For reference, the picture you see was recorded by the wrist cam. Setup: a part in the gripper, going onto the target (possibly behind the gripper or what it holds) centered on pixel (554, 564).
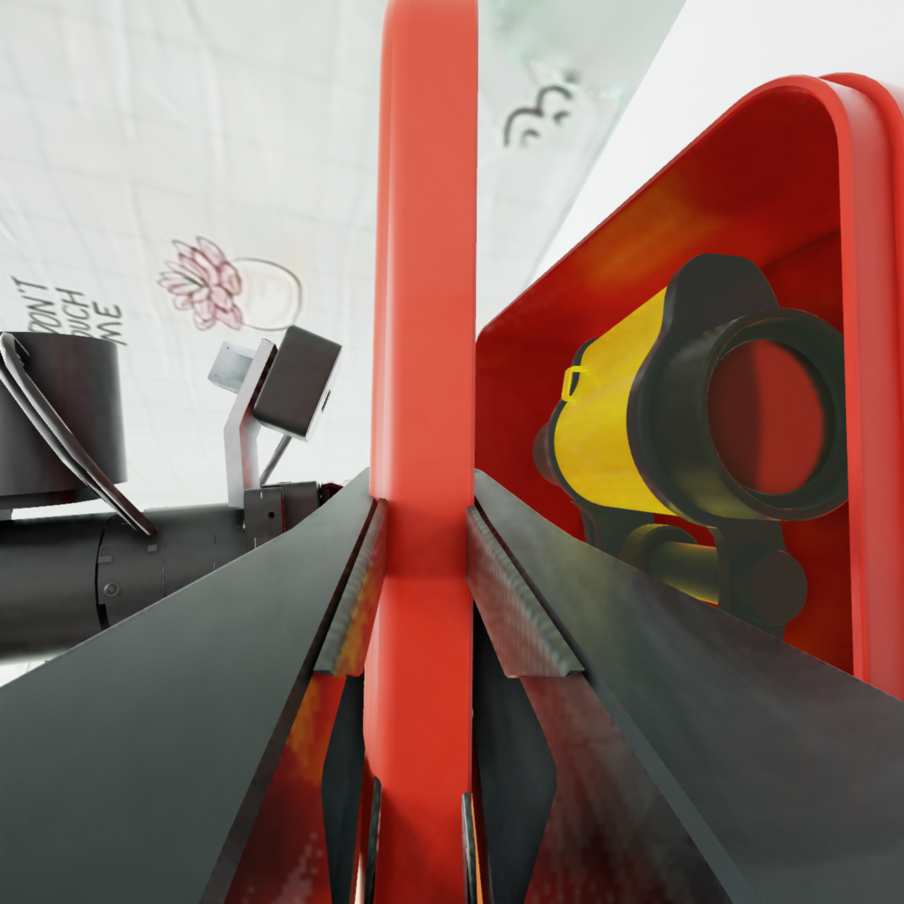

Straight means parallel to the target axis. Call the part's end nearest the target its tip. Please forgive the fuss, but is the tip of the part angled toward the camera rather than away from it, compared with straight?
Yes

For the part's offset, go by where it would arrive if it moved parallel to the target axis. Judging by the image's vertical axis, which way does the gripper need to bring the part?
Down

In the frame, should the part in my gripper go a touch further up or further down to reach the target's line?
down

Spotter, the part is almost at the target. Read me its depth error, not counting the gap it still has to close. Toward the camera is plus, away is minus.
-8.1 mm

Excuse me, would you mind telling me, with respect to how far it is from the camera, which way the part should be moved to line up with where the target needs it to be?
Nearer the camera
